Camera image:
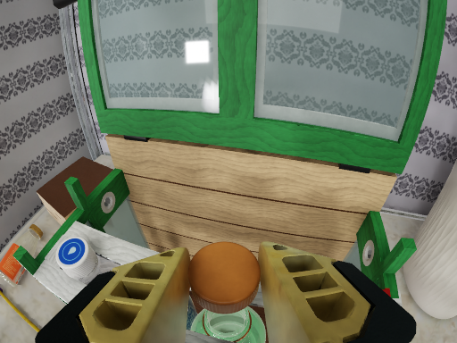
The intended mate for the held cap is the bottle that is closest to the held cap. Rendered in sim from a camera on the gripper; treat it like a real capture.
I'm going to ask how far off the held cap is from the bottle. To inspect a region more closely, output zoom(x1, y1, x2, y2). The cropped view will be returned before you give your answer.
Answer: zoom(140, 213, 270, 343)
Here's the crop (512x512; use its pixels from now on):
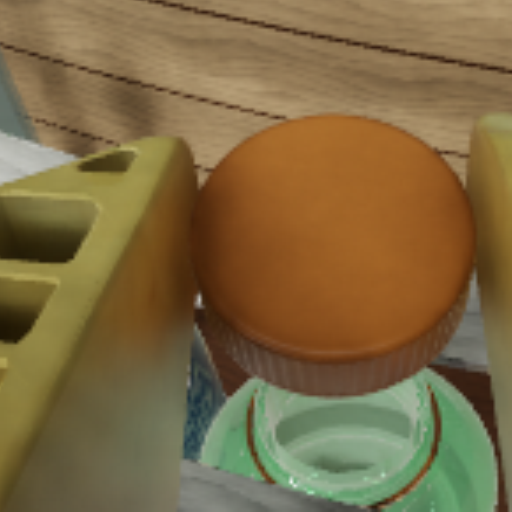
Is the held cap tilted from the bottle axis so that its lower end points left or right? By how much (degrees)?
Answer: 0 degrees
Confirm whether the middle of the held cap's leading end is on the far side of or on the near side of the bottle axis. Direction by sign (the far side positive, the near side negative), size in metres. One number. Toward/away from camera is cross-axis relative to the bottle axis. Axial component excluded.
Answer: 0.0047
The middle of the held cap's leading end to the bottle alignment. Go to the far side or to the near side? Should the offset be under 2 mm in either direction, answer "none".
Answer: near side
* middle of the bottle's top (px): (341, 403)
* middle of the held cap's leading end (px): (334, 274)
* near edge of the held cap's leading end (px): (338, 399)
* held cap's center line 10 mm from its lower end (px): (332, 236)
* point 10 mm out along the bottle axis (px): (341, 382)
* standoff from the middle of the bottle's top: 0.0356 m
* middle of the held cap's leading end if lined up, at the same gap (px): (338, 311)
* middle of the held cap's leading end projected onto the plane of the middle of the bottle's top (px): (338, 374)
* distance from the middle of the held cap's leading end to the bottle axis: 0.0047 m
